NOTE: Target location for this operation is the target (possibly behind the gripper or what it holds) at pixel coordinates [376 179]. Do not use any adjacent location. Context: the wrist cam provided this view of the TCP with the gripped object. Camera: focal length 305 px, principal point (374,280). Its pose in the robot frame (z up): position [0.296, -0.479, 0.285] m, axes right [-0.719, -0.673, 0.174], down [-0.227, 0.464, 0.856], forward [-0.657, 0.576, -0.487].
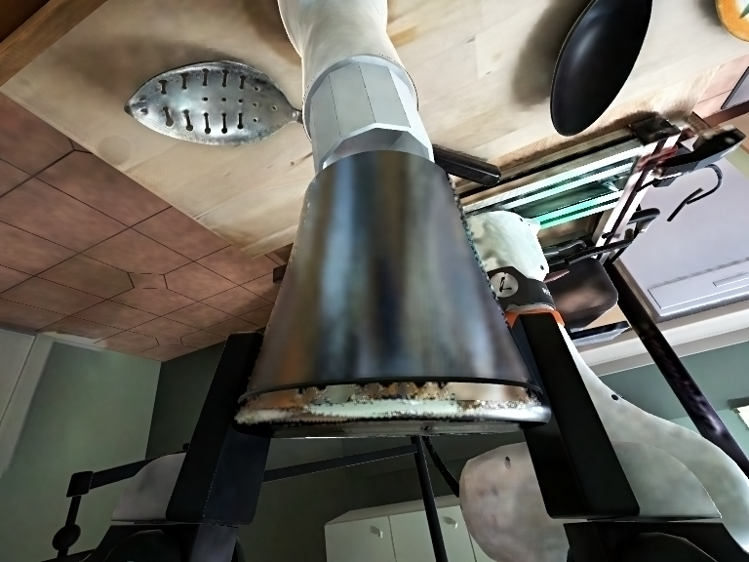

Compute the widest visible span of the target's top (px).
121 px

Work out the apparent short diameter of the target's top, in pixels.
93 px

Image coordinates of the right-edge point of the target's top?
(435,163)

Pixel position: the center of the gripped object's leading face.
(380,213)

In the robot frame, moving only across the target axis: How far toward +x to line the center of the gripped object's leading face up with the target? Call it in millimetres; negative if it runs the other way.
-3

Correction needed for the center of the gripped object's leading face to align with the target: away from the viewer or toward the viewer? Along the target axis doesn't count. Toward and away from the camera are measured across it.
away

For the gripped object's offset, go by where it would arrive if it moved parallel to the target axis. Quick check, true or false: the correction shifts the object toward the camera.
False

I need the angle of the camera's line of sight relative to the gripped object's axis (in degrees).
50.1 degrees

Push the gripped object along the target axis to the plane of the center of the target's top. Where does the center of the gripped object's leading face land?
(371,174)

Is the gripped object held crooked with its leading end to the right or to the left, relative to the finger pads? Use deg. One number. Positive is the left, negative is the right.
0.0

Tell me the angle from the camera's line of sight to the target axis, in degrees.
43.1 degrees

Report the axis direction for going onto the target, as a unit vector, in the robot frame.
[0.00, 0.00, -1.00]

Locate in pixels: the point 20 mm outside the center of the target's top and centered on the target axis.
(388,223)

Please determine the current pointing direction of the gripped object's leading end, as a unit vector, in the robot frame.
[-0.09, -0.13, -0.99]

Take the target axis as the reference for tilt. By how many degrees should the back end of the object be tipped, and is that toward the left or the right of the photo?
9.0°, toward the right.

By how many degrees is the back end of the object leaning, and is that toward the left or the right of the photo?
9.0°, toward the left.

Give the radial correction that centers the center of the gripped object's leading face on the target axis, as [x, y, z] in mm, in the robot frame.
[-3.1, 0.5, 0.0]

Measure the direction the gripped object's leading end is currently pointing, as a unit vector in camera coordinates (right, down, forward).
[-0.02, -0.89, 0.46]
